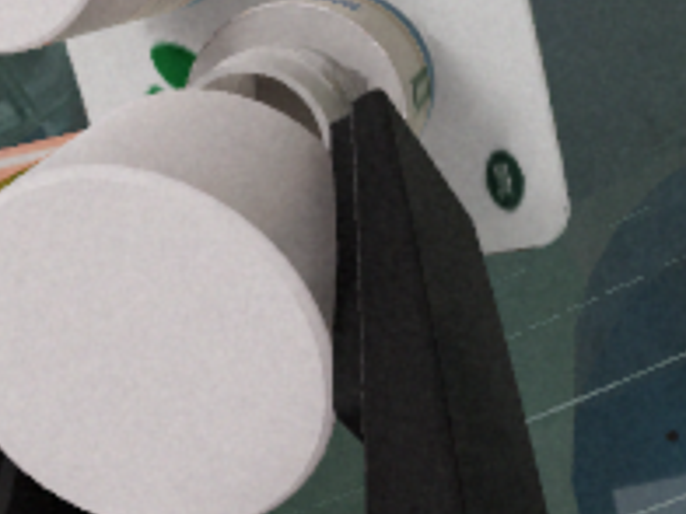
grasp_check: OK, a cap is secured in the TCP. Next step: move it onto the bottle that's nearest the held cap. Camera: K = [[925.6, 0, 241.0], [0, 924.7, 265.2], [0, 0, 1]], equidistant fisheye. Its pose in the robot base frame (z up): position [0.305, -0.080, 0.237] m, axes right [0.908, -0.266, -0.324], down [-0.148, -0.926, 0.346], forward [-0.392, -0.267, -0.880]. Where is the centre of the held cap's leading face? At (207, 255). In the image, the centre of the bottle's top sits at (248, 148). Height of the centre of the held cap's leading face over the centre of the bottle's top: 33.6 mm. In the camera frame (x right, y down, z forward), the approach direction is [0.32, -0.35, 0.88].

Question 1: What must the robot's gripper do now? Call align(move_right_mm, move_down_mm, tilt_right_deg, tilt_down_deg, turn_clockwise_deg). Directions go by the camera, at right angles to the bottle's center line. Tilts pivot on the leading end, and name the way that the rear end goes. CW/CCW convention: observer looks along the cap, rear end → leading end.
align(-6.2, -4.3, -3, -4, 0)
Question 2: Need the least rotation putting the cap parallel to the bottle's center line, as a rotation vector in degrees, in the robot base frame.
[-5, -2, 0]
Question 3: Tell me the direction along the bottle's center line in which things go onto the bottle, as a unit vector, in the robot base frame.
[0.00, 0.00, -1.00]
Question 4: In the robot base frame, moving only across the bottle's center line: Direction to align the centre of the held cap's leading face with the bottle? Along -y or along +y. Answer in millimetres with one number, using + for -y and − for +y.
-5.8
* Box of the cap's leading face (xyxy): [52, 88, 379, 400]
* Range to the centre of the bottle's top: 13.9 cm
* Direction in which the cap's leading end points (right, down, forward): [0.27, -0.42, 0.87]
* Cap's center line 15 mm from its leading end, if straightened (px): (155, 304)
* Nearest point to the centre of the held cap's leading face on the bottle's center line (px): (158, 215)
